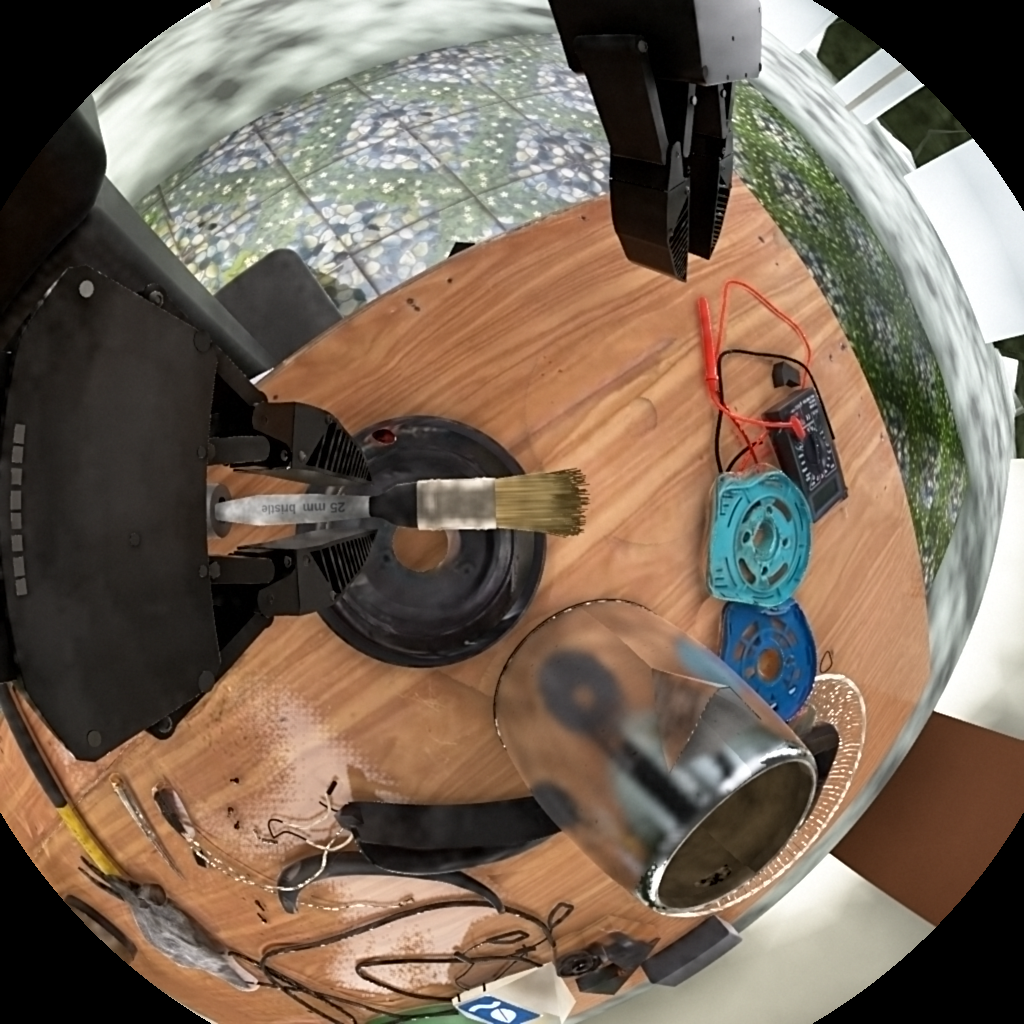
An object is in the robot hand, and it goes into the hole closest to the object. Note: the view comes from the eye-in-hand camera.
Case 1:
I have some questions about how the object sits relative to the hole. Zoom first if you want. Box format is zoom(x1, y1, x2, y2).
zoom(200, 470, 320, 590)
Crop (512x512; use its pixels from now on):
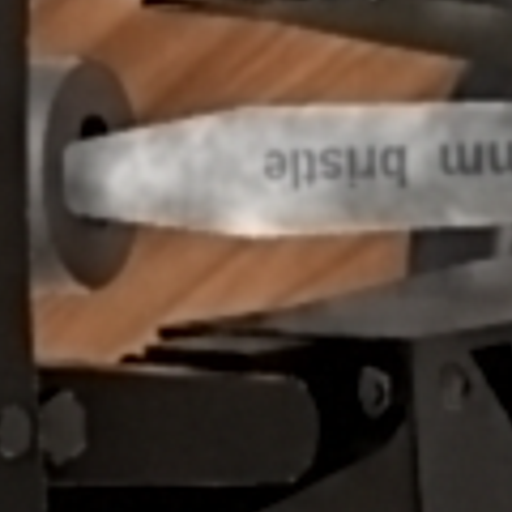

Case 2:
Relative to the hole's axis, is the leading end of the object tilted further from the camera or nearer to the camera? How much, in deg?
further, 14°

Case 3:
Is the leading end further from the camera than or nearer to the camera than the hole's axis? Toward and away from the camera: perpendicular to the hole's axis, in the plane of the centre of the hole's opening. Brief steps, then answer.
Leading end at (78, 177), hole at (94, 174)
Gap along the axis ≈ 1.4 mm
Pushed straight in, it lands at (70, 178)
Its miss has a component of 24.4 px nearer to the camera
Scale that way ≈ 3.48 px/mm
Offset = 24.4 / 3.48 = 7.0 mm
=> nearer

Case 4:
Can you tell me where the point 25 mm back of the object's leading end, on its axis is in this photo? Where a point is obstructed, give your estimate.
(222, 172)

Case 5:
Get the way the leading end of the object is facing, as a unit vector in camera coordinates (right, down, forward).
[-1.00, 0.02, 0.03]

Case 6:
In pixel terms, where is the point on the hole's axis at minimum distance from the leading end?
(103, 174)

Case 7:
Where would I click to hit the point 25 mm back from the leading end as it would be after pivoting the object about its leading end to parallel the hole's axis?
(245, 174)

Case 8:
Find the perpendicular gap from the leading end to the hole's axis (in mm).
7.0 mm
